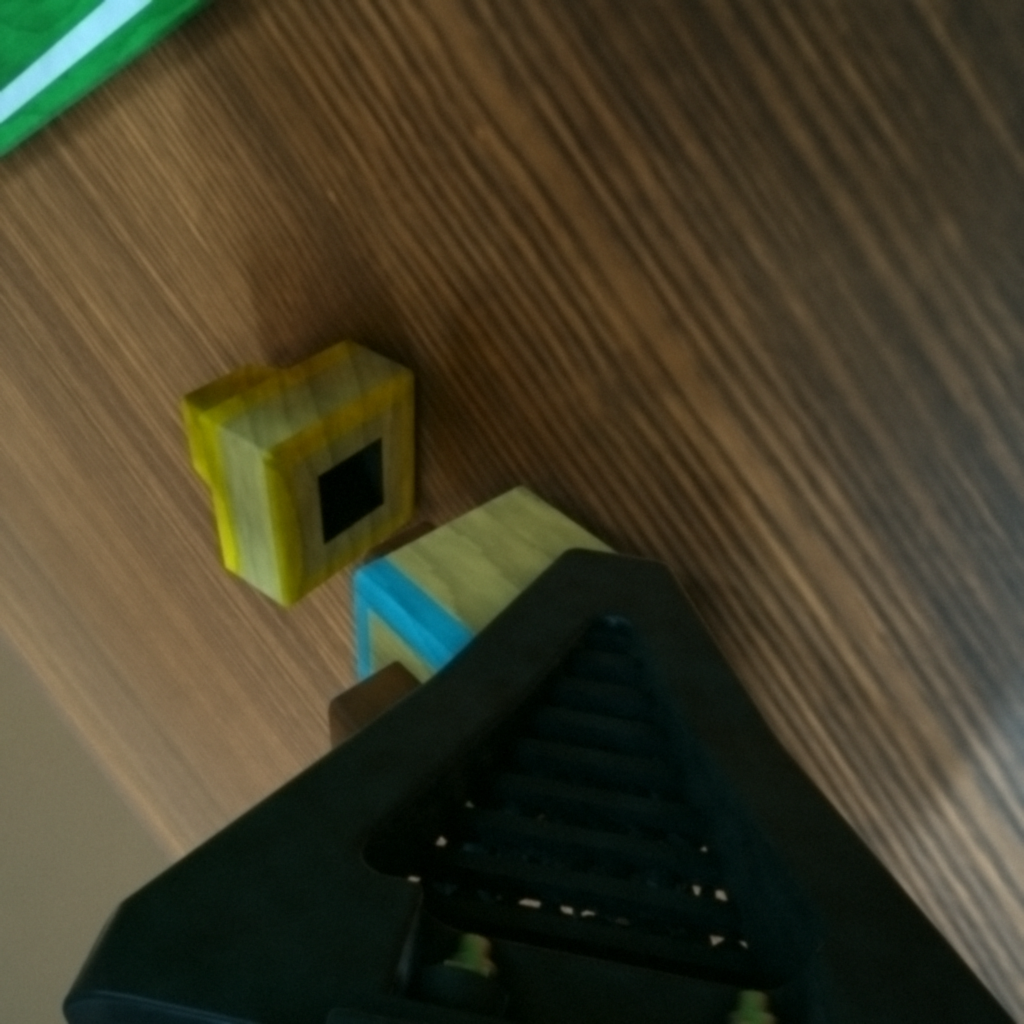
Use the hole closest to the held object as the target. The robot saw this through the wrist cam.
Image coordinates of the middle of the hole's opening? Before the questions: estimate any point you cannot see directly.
(353, 491)
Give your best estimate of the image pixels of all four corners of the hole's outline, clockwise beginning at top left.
(317, 476), (382, 436), (384, 503), (323, 546)
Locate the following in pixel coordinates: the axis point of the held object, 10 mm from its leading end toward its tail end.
(433, 595)
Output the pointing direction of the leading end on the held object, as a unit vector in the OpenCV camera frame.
[-0.68, -0.50, 0.53]
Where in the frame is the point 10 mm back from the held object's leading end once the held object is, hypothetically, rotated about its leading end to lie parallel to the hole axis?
(441, 590)
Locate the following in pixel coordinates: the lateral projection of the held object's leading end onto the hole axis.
(400, 518)
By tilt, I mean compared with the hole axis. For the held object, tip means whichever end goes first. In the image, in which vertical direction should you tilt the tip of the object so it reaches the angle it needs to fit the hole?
Down
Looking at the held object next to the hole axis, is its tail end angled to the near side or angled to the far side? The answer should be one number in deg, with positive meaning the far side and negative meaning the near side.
-7
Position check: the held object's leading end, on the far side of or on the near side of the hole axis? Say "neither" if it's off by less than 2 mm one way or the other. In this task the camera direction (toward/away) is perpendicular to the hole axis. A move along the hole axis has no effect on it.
Far side
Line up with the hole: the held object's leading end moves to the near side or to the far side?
Near side
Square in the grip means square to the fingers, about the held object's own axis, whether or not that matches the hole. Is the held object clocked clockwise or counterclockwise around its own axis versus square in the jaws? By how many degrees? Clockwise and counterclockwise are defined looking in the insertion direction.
1° clockwise
